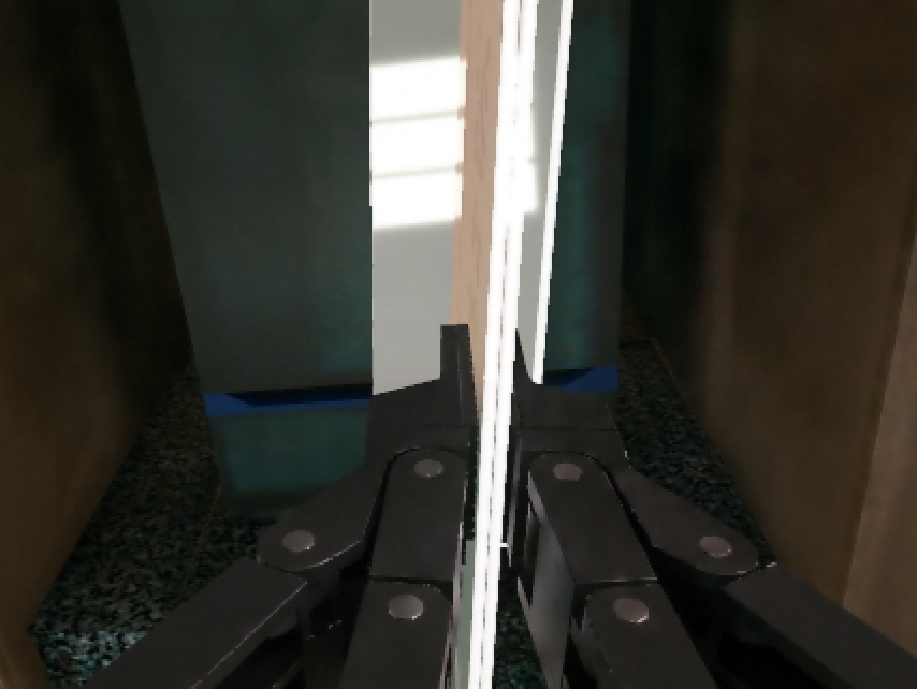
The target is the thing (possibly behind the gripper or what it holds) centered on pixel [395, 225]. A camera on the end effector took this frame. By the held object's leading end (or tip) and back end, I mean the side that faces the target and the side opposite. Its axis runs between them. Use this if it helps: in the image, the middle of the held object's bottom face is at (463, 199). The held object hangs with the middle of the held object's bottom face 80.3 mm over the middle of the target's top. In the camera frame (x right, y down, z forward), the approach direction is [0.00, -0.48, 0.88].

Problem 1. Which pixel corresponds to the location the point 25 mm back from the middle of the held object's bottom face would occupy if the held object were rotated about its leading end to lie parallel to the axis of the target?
(467, 229)
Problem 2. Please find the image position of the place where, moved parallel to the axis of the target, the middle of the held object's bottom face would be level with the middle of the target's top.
(455, 132)
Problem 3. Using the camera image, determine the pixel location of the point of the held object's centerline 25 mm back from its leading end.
(466, 225)
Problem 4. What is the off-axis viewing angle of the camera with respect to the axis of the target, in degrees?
17
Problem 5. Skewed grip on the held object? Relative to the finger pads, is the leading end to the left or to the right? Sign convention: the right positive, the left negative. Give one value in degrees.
1
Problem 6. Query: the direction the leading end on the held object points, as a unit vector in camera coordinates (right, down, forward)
[0.01, -0.45, 0.90]
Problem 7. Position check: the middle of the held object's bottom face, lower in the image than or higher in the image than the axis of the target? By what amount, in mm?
30.8 mm higher
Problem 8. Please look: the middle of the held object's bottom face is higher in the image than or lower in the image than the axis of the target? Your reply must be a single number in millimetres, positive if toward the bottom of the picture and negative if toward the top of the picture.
-30.8
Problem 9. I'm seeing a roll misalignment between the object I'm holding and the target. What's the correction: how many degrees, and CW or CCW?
5° CCW
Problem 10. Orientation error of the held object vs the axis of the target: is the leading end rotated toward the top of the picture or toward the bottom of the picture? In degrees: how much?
2° down
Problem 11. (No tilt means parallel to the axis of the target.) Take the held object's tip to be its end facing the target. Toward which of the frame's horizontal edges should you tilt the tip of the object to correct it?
Toward the top edge
